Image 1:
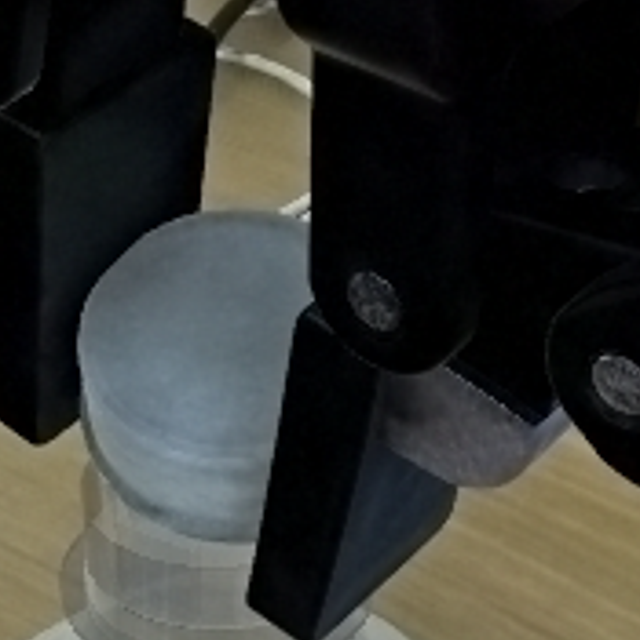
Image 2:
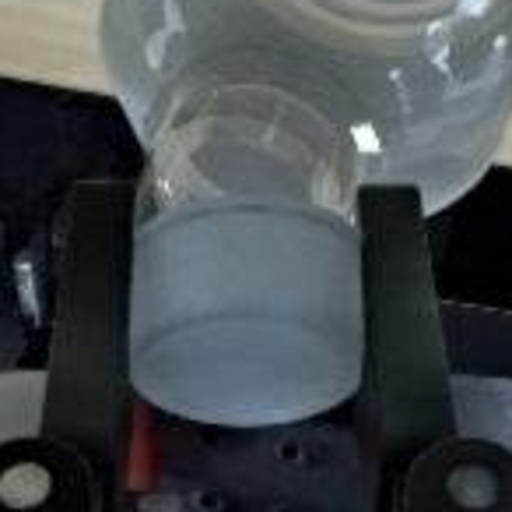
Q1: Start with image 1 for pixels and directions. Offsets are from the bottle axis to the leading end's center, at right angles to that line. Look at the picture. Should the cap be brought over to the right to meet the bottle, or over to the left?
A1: left
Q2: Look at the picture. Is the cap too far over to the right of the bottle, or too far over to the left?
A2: right
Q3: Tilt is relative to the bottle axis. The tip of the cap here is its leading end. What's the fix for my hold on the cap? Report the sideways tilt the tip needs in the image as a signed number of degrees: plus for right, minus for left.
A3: -3°
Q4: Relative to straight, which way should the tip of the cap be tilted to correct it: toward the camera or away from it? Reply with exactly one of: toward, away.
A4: toward
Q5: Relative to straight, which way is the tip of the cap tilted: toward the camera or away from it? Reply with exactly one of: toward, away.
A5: away
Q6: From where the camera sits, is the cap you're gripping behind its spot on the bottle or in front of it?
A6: In front
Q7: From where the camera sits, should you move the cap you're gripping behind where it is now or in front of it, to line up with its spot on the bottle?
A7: Behind
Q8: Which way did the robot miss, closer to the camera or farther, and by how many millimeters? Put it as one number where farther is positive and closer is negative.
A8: -2.4 mm
